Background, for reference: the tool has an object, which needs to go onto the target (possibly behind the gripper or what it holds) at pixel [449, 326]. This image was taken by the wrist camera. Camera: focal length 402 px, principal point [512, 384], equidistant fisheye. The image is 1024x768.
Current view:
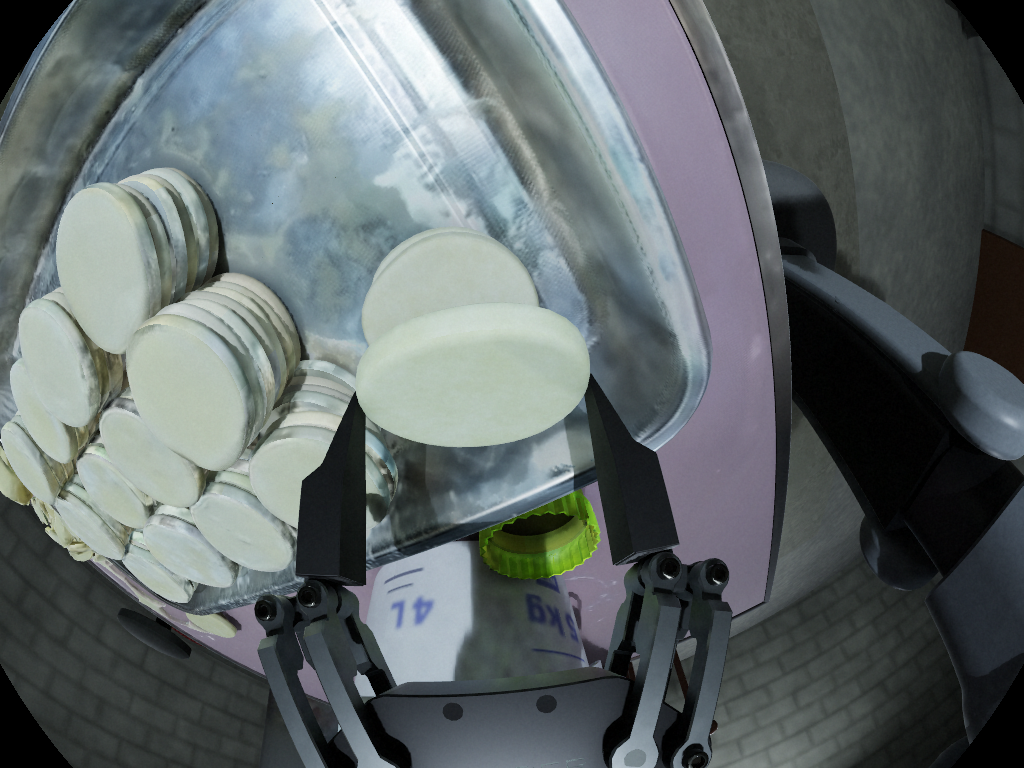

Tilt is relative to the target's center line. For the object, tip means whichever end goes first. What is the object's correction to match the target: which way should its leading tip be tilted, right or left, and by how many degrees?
Right, 4.2 degrees
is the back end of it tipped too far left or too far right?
right
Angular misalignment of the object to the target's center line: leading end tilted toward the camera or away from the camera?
toward
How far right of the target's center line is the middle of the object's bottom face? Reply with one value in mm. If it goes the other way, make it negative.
+10
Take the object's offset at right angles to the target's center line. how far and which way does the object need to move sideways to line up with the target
10 mm left
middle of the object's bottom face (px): [474, 378]
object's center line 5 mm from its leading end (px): [475, 391]
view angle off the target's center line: 23.7°
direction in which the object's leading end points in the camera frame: [-0.10, -0.86, 0.50]
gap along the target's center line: 41 mm
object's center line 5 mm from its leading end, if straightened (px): [474, 386]
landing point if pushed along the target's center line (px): [473, 326]
